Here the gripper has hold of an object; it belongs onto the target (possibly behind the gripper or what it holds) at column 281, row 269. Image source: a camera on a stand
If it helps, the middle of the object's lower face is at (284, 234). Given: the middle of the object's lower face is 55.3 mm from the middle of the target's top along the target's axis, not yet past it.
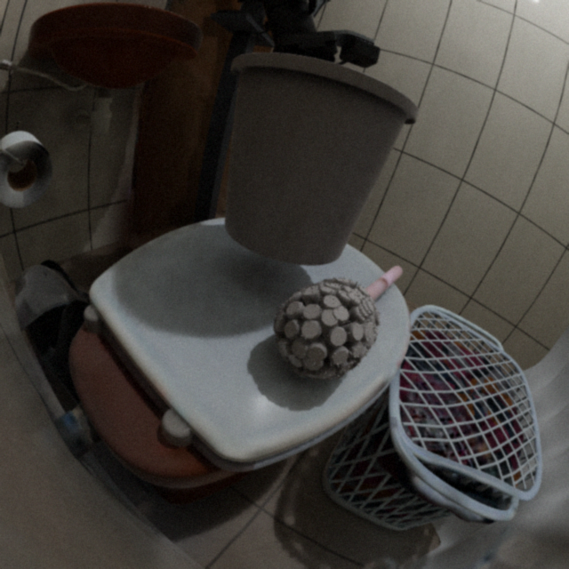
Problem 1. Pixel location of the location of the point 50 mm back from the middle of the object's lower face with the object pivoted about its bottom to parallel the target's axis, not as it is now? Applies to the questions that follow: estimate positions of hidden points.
(296, 192)
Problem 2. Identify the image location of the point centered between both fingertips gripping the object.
(315, 115)
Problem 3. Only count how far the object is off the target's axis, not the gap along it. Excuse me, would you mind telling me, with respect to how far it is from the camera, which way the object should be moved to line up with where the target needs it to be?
Farther from the camera
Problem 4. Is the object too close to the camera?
Yes.
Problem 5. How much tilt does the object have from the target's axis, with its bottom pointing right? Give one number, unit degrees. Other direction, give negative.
1
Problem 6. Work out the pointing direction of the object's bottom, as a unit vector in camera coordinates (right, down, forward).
[-0.24, 0.81, 0.53]
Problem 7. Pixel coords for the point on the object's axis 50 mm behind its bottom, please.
(295, 192)
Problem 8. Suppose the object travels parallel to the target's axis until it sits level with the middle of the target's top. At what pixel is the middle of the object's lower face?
(272, 274)
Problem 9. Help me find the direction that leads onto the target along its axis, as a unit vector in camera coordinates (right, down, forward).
[-0.26, 0.81, 0.53]
